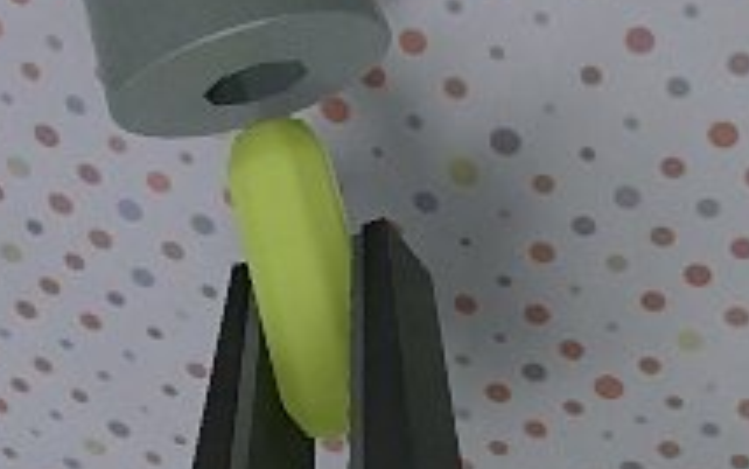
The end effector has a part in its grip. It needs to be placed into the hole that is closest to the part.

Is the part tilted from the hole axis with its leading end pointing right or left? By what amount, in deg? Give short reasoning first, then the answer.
Leading end at (268, 126)
50 mm back along its center line: (341, 407)
If it were straight, that would be at (352, 405)
The difference has a component of 10.8 px left
At about 6.04 px/mm, that's 10.8 / 6.04 = 1.8 mm
Its back end leans asin(1.8 / 50) = 2° that way, so its leading end points right
So: right, 2°

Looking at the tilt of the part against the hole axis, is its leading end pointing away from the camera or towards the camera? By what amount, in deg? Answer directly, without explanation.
towards, 3°

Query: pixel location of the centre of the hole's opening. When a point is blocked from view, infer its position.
(256, 83)

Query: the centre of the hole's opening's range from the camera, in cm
15.0 cm

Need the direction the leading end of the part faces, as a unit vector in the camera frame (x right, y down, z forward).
[-0.27, -0.93, 0.24]

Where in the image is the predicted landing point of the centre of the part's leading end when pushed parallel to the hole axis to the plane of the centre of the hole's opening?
(256, 87)

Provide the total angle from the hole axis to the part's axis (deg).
4°
